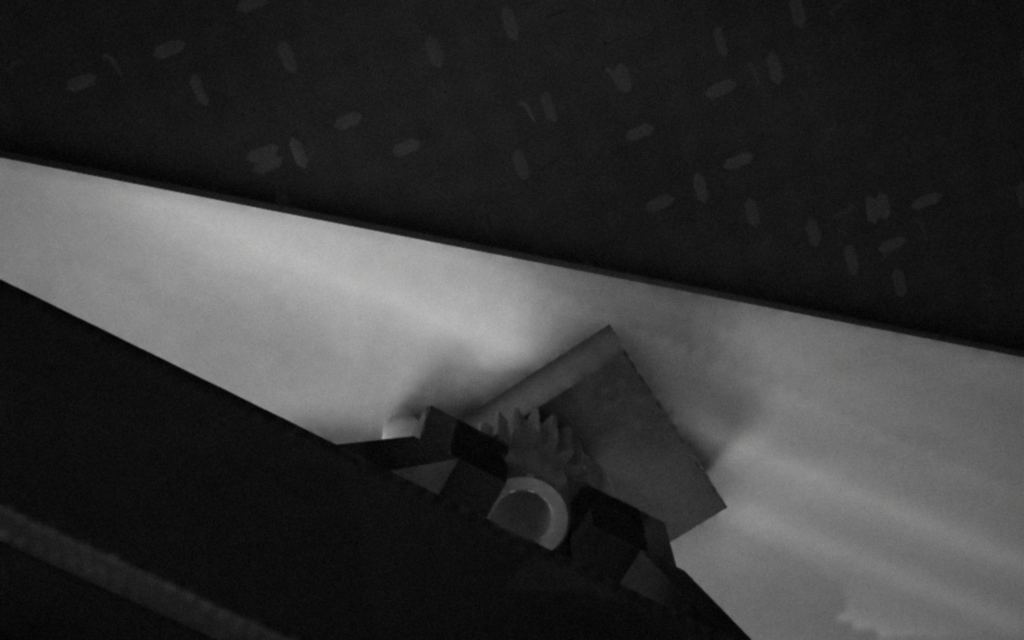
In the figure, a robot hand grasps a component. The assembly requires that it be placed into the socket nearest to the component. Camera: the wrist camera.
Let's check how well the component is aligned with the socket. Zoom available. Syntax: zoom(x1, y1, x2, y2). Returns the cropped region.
zoom(300, 260, 680, 640)
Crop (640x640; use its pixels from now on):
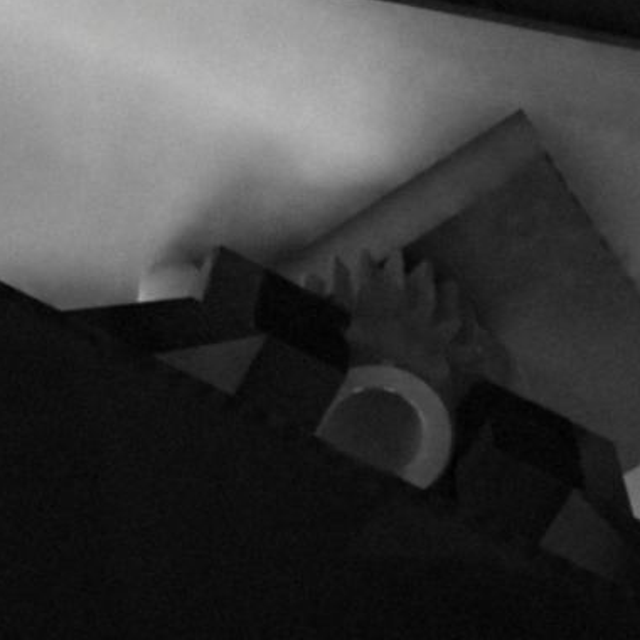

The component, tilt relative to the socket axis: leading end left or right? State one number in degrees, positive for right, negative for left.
5

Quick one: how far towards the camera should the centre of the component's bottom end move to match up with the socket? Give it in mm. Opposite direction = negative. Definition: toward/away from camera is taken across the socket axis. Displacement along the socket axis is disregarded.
-10.6

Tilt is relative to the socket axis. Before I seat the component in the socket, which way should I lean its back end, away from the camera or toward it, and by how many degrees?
Away from the camera, by 2 degrees.
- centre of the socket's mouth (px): [421, 415]
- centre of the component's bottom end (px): [374, 347]
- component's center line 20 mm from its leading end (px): [374, 433]
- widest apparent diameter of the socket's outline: 221 px
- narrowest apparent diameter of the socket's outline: 197 px
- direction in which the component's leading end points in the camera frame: [0.01, -0.28, 0.96]
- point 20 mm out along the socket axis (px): [445, 508]
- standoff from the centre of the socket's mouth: 2.8 mm
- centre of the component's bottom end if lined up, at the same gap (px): [424, 427]
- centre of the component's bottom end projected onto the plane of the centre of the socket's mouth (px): [372, 336]
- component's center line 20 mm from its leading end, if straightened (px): [394, 435]
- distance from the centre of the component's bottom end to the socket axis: 11.1 mm
